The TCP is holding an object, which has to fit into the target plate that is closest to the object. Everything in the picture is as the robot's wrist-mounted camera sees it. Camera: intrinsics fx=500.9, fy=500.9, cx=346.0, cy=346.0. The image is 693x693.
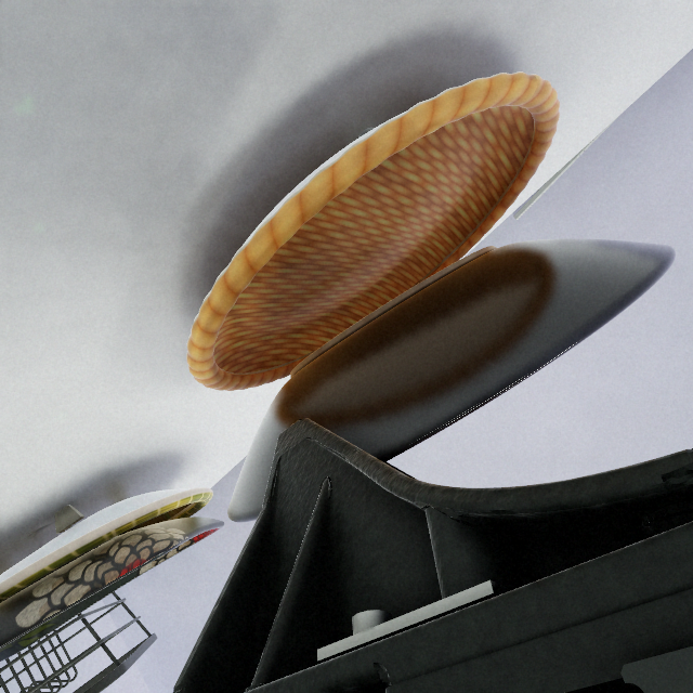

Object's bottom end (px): (389, 311)
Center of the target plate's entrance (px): (383, 271)
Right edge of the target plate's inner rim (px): (545, 145)
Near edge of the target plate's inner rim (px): (335, 198)
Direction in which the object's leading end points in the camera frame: [-0.53, -0.85, 0.05]
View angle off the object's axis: 86°
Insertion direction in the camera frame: [-0.57, -0.79, 0.21]
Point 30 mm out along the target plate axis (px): (425, 325)
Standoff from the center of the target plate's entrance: 13.9 mm
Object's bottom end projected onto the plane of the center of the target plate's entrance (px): (371, 287)
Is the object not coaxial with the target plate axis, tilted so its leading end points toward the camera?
Yes
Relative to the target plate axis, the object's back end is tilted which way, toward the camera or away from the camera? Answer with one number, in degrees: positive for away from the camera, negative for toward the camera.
+8
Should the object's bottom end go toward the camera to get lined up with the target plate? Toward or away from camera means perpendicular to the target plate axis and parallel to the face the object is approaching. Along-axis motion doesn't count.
Yes
